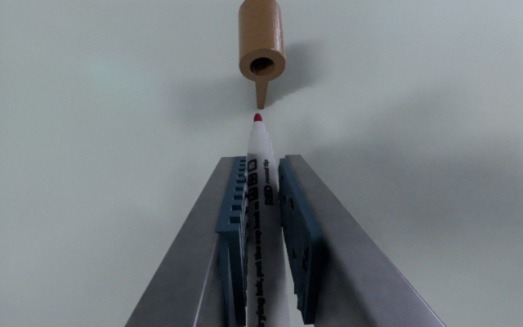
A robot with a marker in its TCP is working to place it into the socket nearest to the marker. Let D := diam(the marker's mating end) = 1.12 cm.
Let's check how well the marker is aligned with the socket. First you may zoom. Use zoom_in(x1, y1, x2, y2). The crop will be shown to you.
zoom_in(200, 20, 370, 190)
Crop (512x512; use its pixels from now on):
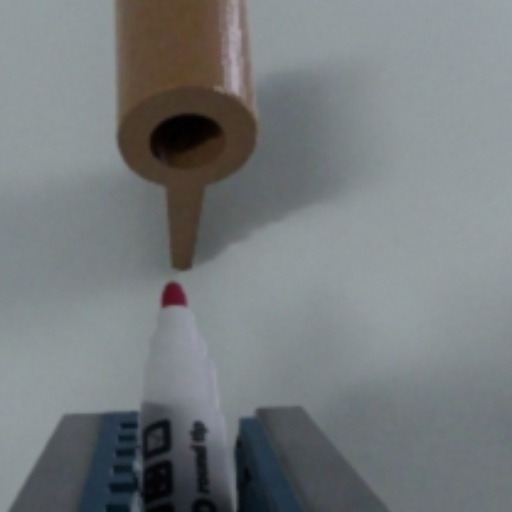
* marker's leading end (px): (172, 283)
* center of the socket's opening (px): (187, 143)
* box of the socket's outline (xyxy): [149, 113, 225, 169]
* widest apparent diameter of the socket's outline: 77 px
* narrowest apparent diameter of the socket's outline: 55 px
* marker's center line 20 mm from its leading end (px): (178, 383)
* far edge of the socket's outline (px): (188, 169)
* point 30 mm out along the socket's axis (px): (196, 305)
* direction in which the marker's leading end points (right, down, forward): [-0.05, -0.86, 0.51]
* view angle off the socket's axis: 50°
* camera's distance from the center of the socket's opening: 11.2 cm

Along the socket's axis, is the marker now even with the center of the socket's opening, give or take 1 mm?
no
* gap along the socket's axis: 24 mm
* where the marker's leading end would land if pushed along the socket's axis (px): (167, 156)

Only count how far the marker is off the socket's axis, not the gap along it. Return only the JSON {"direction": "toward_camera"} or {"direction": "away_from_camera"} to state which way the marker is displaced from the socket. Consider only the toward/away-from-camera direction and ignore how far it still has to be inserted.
{"direction": "away_from_camera"}

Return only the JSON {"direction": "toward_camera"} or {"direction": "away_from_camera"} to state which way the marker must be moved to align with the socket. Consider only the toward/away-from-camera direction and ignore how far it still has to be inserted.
{"direction": "toward_camera"}

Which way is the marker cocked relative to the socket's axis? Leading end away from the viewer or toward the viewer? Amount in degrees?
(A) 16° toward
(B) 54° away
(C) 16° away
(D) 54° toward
C
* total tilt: 16°
